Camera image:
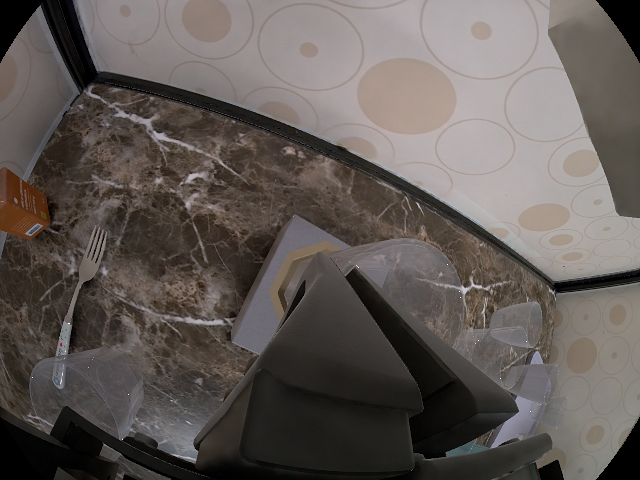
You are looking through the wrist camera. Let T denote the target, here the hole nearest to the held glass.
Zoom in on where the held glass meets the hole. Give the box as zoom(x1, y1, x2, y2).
zoom(210, 210, 400, 400)
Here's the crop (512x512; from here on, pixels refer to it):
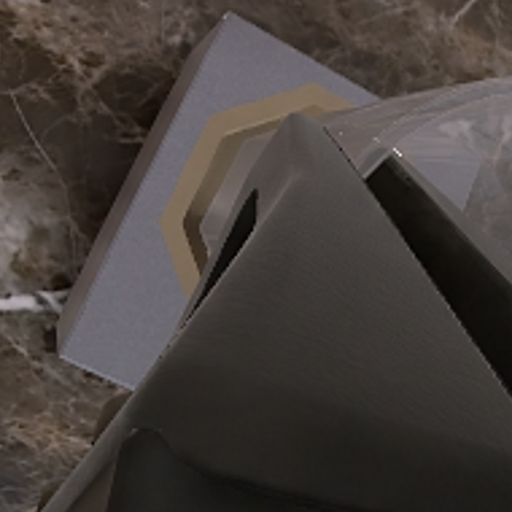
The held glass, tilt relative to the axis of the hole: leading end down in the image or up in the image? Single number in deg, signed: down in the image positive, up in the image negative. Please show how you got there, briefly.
Leading end at (318, 231)
10 mm back along its center line: (332, 239)
If it were straight, that would be at (333, 232)
The difference has a component of 7.1 px down in the image
At about 3.79 px/mm, that's 7.1 / 3.79 = 1.9 mm
Its rear end leans asin(1.9 / 10) = 11° that way, so its leading end points up in the image
Final answer: -11
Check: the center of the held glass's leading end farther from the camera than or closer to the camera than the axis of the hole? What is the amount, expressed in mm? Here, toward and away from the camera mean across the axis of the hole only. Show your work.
Leading end at (318, 231), hole at (308, 229)
Gap along the axis ≈ 8.8 mm
Pushed straight in, it lands at (307, 231)
Its miss has a component of 1.2 px closer to the camera
Scale that way ≈ 3.24 px/mm
Offset = 1.2 / 3.24 = 0.4 mm
Final answer: 0.4 mm closer
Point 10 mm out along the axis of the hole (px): (321, 230)
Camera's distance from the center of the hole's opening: 19.7 cm
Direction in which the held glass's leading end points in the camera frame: [-0.31, 0.00, 0.95]
